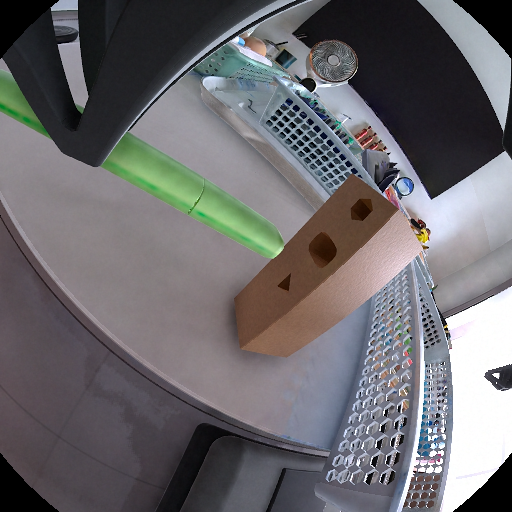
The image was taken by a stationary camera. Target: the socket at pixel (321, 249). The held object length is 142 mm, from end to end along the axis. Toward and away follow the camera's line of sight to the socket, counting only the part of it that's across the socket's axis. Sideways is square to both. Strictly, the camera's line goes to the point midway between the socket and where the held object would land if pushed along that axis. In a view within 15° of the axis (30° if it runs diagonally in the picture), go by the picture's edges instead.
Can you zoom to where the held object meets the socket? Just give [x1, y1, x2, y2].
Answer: [60, 140, 340, 420]
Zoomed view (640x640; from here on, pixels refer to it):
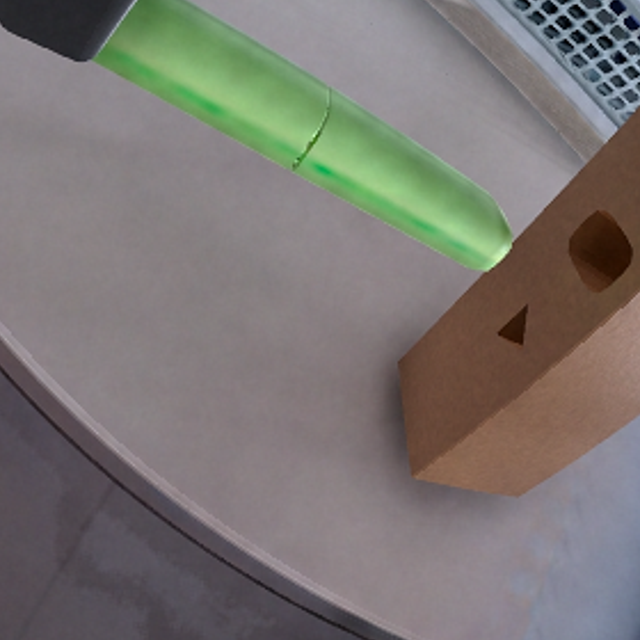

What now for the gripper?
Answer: Tilt the held object's back end 2 degrees toward the bottom of the picture and 4 degrees away from the viewer, pivoting on its leading end. Move the held object 8.5 mm toward the top of the picture and 2.1 mm toward the viewer. Then push it straight in.

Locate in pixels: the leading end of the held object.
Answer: (493, 238)

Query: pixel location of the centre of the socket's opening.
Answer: (598, 249)

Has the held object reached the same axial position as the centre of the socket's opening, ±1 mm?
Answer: No

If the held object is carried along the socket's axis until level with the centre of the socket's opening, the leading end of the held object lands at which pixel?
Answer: (569, 282)
